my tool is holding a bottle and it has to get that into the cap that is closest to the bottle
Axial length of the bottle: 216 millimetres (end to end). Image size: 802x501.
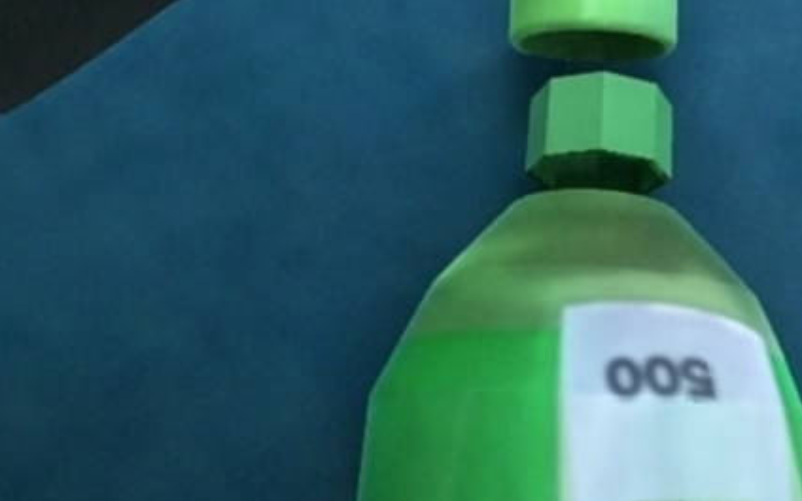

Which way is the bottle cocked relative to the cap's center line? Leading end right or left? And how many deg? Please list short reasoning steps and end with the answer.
Leading end at (601, 102)
50 mm back along its center line: (587, 389)
If it were straight, that would be at (591, 385)
The difference has a component of 4.0 px left
At about 6.01 px/mm, that's 4.0 / 6.01 = 0.7 mm
Its rear end leans asin(0.7 / 50) = 1° that way, so its leading end points right
So: Right, 1°

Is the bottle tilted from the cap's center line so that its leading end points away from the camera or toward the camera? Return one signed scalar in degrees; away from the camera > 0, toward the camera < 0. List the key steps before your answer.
If it were straight, the bottle would be seen about 82° from end-on
It's seen about 65° from end-on
Its rear end leans 82 - 65 = 17° toward the camera, so its leading end points away from the camera
So: 17
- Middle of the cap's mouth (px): (592, 46)
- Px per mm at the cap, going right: 5.5
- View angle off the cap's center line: 78°
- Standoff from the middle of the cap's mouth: 10.2 mm
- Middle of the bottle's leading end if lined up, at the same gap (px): (590, 101)
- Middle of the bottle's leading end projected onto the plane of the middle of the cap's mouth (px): (603, 48)
